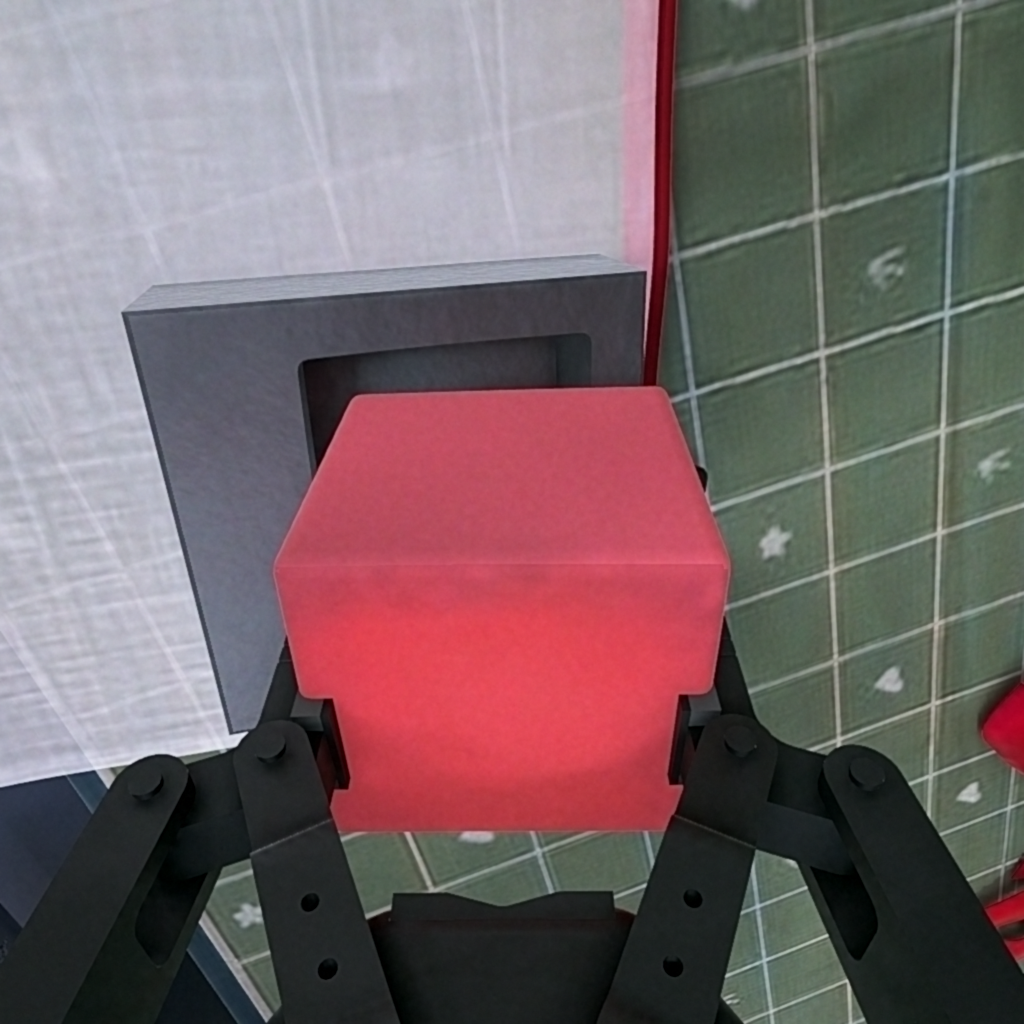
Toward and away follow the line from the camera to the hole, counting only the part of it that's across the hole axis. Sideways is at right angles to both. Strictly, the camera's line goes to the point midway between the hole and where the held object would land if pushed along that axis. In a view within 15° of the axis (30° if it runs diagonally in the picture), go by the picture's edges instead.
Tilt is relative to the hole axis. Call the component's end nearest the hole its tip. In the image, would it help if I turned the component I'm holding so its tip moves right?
No

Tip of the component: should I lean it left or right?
Left.

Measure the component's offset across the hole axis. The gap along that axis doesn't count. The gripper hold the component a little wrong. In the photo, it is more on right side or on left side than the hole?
Right side

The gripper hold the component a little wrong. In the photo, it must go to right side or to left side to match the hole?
Left side

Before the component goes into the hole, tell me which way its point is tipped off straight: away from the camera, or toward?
Toward

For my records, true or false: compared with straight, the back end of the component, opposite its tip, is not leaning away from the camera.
False

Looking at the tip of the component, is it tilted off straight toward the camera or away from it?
Toward
